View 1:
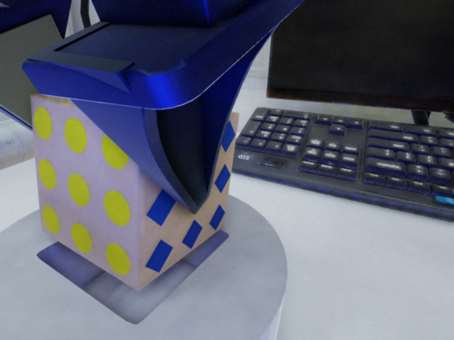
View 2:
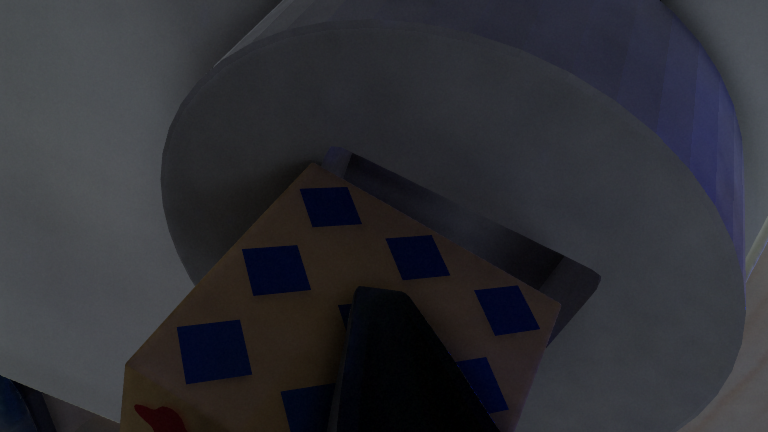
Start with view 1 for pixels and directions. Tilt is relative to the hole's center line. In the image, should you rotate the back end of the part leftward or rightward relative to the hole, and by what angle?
Leftward, 5.1°
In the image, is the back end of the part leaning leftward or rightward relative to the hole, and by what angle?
Rightward, 5.1°
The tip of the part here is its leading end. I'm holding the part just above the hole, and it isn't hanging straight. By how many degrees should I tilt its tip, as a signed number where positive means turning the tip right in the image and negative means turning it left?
5.1°
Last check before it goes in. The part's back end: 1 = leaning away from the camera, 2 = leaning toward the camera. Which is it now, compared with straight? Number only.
1
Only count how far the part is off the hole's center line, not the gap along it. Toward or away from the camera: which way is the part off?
Away from the camera
